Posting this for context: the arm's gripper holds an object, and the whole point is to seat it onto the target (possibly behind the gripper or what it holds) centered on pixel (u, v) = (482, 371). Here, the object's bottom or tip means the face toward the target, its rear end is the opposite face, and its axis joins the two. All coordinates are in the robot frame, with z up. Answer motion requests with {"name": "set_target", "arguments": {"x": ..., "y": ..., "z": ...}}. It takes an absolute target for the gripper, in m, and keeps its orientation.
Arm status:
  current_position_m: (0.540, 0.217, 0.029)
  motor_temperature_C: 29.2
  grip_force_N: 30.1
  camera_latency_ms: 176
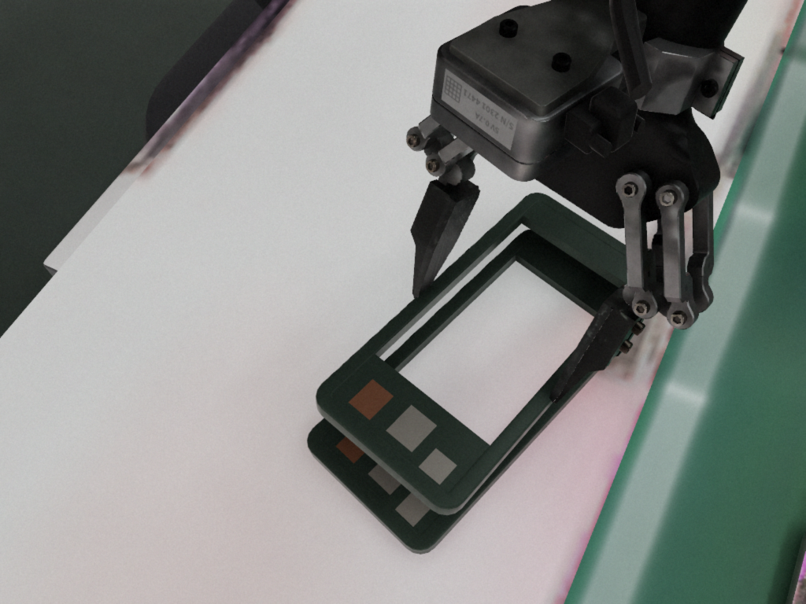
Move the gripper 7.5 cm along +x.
{"name": "set_target", "arguments": {"x": 0.615, "y": 0.217, "z": 0.029}}
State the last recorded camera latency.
176 ms
